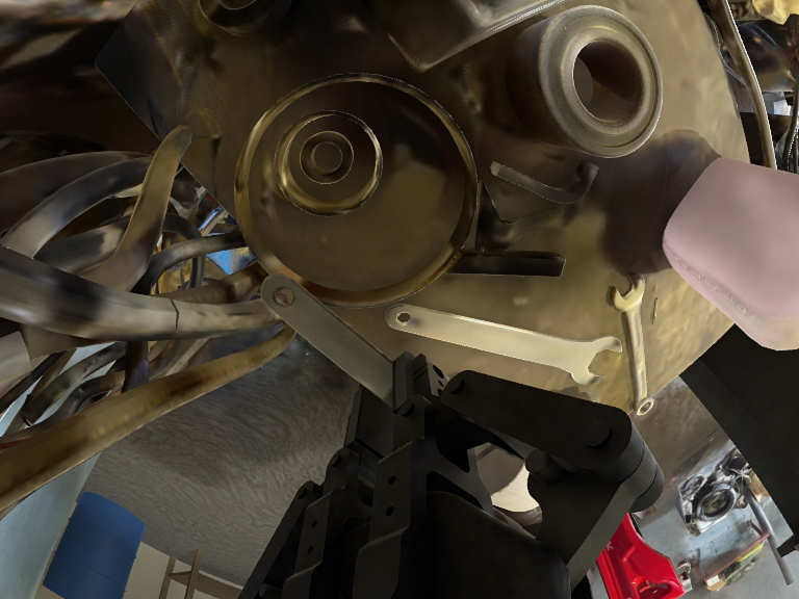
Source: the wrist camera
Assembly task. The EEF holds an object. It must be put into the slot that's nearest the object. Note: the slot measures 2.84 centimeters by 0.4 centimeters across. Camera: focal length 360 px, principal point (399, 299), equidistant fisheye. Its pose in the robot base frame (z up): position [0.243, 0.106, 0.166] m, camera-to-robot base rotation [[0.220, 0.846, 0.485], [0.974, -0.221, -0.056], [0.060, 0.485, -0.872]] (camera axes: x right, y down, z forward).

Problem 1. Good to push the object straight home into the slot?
Not yet. Swing the object's back end 5° down in the image, pivoting on its leading end. Twist it 9° clockwise, as seen from its back end. Move the object 2 mm up in the image and 4 mm away from the camera. Then push it straight in.
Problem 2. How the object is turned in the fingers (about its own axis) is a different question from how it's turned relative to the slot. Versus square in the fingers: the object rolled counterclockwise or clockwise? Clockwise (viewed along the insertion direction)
Counterclockwise
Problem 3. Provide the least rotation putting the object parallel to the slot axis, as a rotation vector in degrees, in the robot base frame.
[-2, 3, 4]
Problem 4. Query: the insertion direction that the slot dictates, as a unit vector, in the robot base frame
[0.82, 0.57, 0.00]
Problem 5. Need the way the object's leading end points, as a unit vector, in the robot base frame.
[0.86, 0.51, 0.05]
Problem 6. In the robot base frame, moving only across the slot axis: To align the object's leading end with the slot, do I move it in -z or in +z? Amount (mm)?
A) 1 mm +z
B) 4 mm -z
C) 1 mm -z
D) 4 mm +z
B
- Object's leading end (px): (483, 452)
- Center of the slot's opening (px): (488, 450)
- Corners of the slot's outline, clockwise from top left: (467, 461), (507, 433), (509, 438), (469, 466)
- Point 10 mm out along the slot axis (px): (476, 444)
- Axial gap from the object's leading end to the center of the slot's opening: 7 mm
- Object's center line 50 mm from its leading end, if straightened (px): (414, 414)
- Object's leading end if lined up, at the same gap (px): (480, 446)
